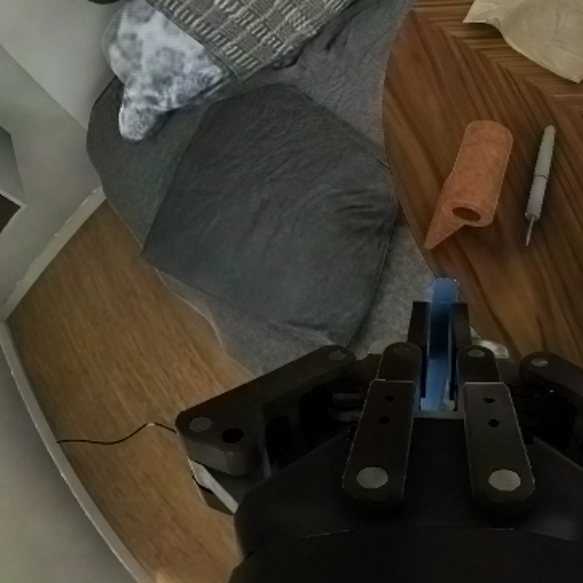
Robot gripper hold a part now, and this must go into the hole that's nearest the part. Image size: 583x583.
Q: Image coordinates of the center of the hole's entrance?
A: (466, 214)
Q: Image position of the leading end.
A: (446, 280)
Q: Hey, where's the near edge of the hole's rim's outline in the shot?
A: (468, 208)
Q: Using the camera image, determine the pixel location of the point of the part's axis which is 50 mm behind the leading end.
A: (432, 399)
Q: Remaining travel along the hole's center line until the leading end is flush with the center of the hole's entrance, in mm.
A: 31.9 mm
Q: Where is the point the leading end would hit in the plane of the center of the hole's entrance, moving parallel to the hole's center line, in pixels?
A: (466, 214)
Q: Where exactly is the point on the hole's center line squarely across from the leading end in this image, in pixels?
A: (447, 280)
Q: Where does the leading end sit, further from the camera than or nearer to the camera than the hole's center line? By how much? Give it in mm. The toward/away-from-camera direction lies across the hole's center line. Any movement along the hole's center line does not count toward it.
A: 0.0 mm
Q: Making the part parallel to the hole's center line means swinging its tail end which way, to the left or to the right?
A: left
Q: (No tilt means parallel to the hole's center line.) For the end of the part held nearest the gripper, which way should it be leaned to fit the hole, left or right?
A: left
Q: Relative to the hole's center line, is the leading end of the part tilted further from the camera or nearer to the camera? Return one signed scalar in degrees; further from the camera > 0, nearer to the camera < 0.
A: -3
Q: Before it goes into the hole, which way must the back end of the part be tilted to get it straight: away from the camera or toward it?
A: The back end must be tilted 3° toward the camera.
